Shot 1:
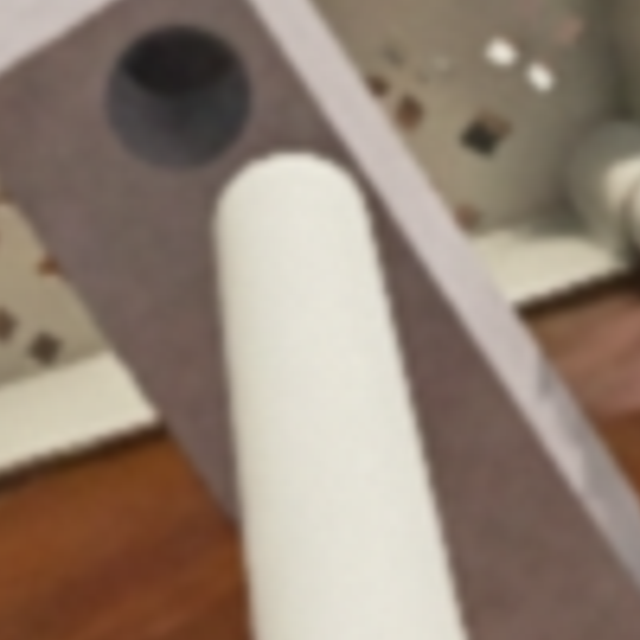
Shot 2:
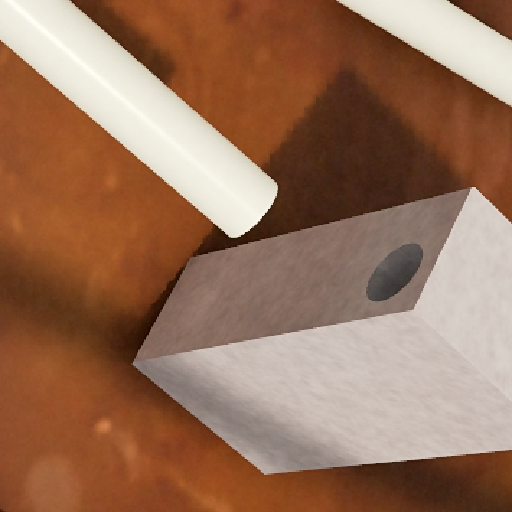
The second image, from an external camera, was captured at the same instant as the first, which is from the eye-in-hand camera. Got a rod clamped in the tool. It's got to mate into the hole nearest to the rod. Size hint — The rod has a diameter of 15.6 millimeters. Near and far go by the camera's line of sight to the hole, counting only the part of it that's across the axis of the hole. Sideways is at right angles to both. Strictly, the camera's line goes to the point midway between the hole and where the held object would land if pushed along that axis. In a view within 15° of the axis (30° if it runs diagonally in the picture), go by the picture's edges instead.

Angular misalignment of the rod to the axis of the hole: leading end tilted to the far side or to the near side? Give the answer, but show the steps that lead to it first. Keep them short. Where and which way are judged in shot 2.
If it were straight, the rod would be seen about 67° from end-on
It's seen about 72° from end-on
Its rear end leans 72 - 67 = 5° to the far side, so its leading end points to the near side
Answer: Near side
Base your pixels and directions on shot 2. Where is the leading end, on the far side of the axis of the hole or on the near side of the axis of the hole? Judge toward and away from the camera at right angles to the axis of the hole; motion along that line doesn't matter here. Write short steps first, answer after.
Shot 2: leading end at (253, 210), hole at (394, 272)
Shot 1: leading end at (290, 225), hole at (178, 98)
Let g be the gap along the axis, d the offset away from shot 2's camera, and s the offset downward in shot 2
s ≈ 11.1 mm
In shot 2 it looks 31.9 mm out along the axis: 0.89 g + 0.46 d - 0.01 s = 31.9
In shot 1 it looks 13.0 mm out along the axis: 0.3 g + 0.95 d + 0.01 s = 13.0
Solving: g = 34.6 mm, d = 2.6 mm
Answer: Far side
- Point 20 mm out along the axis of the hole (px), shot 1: (179, 155)
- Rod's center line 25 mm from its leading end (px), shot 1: (309, 342)
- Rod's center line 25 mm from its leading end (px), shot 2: (170, 138)
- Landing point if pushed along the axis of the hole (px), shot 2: (357, 304)
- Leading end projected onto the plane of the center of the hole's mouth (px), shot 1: (276, 119)
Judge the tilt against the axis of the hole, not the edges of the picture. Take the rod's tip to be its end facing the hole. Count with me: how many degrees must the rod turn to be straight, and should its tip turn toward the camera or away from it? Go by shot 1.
5 degrees, away from the camera.
